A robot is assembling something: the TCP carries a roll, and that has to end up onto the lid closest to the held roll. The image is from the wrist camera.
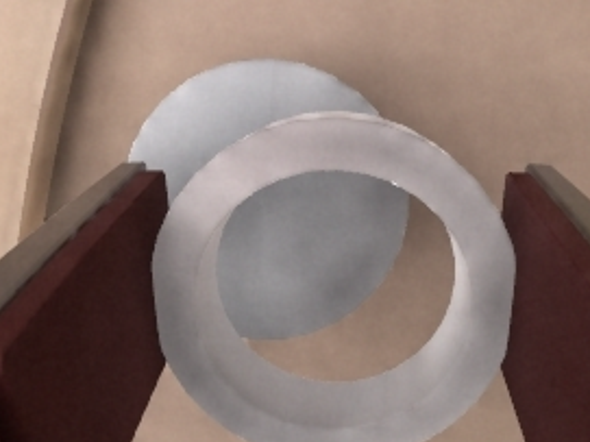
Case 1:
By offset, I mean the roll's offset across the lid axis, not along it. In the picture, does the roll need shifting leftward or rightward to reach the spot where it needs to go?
It needs shifting leftward.
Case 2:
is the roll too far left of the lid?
no
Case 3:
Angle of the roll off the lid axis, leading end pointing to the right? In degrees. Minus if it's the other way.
4.5
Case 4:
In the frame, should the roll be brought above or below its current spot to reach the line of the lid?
Above
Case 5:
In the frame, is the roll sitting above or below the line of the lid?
Below
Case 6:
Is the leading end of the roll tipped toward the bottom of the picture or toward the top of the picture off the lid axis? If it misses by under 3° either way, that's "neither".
neither
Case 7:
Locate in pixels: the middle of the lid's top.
[263, 208]
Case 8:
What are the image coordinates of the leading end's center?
[335, 275]
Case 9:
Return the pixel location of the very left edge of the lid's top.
[120, 211]
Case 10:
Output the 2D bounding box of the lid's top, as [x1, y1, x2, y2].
[121, 59, 408, 342]
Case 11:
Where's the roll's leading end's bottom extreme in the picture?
[334, 413]
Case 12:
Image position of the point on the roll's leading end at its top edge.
[335, 110]
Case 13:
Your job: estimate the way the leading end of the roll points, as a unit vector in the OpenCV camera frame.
[0.03, -0.28, 0.96]
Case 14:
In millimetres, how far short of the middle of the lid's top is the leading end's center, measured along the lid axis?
Unclear from nearly end-on: about 9 to 20 mm. A side view would help.
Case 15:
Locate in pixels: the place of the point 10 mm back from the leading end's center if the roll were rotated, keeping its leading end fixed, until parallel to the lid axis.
[339, 302]
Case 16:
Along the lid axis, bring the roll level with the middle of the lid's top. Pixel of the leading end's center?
[329, 240]
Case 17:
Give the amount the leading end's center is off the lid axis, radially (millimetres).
12.4
